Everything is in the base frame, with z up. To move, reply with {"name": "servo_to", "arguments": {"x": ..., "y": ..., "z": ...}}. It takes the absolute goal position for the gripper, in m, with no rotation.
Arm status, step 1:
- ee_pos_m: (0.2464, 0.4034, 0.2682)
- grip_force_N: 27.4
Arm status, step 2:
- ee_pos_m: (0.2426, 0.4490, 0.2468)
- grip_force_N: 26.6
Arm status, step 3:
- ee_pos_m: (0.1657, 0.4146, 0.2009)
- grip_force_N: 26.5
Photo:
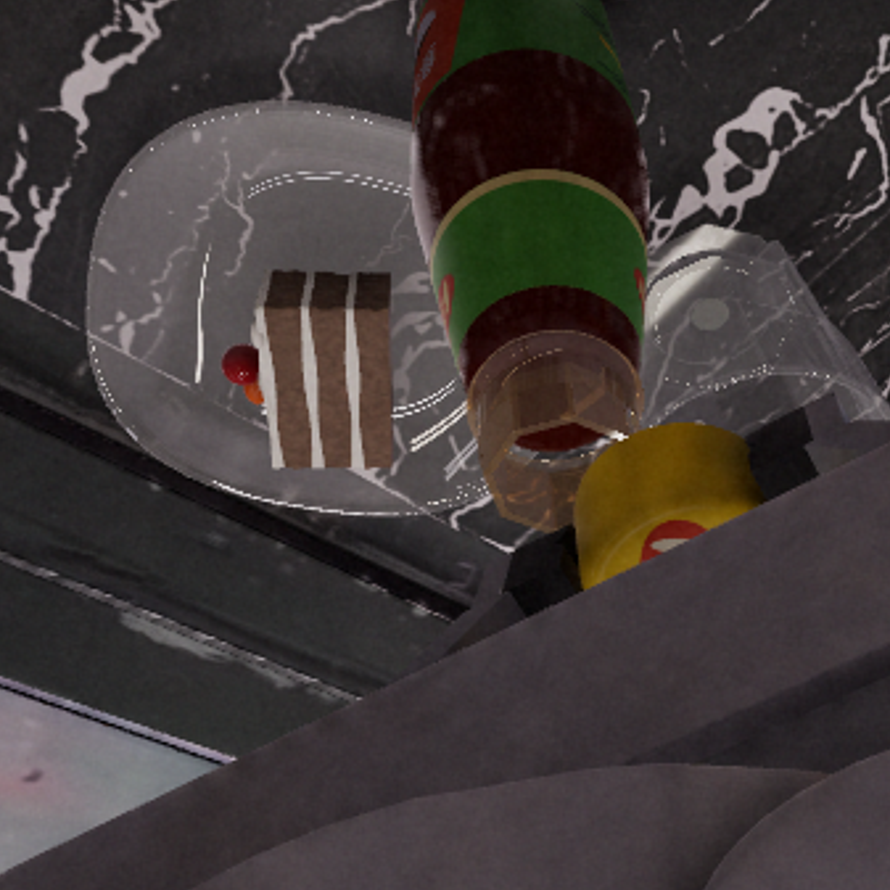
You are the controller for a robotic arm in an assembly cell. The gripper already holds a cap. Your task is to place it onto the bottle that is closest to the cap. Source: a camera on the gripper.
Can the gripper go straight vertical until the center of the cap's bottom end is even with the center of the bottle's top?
{"name": "servo_to", "arguments": {"x": 0.1657, "y": 0.4146, "z": 0.1900}}

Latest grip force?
26.5 N
